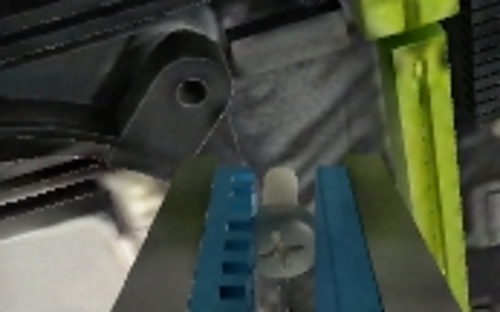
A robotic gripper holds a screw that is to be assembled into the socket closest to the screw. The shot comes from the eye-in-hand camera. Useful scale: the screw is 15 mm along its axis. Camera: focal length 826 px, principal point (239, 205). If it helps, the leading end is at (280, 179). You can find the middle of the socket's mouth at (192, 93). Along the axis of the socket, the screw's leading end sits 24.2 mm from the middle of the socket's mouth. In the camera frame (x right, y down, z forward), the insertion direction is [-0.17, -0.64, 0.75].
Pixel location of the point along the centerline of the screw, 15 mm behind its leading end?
(281, 249)
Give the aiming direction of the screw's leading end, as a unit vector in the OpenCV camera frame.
[0.04, -0.51, 0.86]
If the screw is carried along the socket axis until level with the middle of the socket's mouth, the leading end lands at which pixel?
(245, 73)
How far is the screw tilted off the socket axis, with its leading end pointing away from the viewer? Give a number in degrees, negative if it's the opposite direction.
12
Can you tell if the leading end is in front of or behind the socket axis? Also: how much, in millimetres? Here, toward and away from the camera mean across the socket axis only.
In front, 0.8 mm
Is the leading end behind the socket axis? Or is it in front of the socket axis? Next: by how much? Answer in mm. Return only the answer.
In front, 0.8 mm
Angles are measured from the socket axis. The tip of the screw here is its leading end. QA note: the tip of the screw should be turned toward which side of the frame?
Left
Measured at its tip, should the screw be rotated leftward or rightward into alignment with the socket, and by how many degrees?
Leftward, 9°
